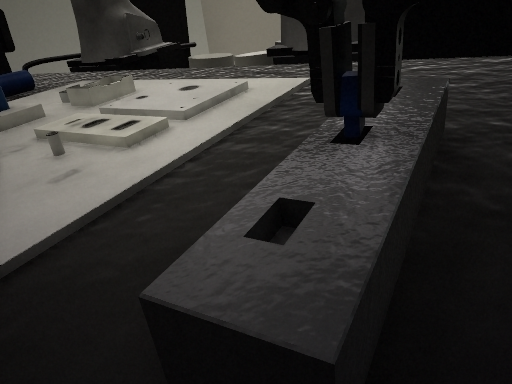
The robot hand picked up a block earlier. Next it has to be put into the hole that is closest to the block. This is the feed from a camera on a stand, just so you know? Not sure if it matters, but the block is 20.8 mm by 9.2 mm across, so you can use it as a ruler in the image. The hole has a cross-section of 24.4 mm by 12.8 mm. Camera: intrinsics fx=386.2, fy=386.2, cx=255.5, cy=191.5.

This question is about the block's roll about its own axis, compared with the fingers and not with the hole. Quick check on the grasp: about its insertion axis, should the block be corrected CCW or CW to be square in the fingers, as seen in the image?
CW
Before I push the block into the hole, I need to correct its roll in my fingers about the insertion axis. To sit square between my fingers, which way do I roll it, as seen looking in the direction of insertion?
Clockwise
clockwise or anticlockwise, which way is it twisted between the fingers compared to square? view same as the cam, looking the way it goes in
anticlockwise
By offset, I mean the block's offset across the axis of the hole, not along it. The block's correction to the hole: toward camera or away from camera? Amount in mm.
Toward camera, 3 mm.
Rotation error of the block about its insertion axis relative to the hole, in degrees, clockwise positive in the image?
-7
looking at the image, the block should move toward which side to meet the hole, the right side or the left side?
the left side
